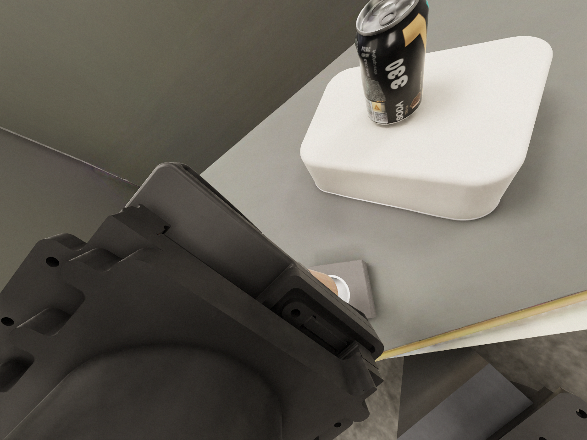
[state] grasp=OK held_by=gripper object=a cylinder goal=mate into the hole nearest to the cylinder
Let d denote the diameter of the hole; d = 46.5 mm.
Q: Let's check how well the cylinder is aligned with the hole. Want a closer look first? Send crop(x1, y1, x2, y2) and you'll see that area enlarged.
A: crop(260, 230, 380, 350)
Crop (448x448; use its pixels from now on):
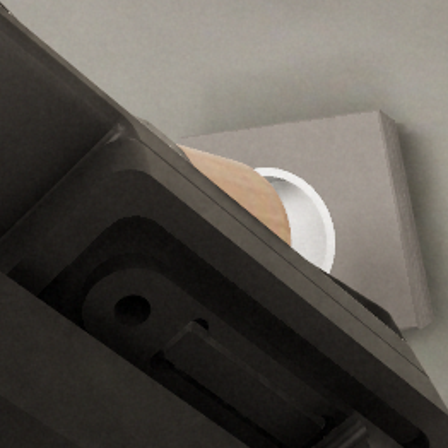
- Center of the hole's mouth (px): [267, 236]
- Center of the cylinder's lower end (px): [218, 236]
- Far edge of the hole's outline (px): [213, 235]
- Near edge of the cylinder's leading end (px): [291, 237]
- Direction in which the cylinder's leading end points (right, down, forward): [0.50, 0.33, 0.80]
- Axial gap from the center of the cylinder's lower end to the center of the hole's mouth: 85.8 mm
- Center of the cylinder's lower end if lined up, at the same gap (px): [173, 234]
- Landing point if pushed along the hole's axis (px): [303, 237]
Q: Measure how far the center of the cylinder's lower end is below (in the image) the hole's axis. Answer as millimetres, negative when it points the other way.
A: 0.2
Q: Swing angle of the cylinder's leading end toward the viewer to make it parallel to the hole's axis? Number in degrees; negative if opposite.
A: -1
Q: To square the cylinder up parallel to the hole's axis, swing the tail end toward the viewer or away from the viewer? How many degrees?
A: 1° toward
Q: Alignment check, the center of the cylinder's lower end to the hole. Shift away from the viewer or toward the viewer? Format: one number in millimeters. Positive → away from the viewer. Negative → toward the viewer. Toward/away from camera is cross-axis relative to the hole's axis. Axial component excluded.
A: 14.4
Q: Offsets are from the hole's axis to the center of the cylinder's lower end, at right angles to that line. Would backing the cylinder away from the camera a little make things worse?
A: No
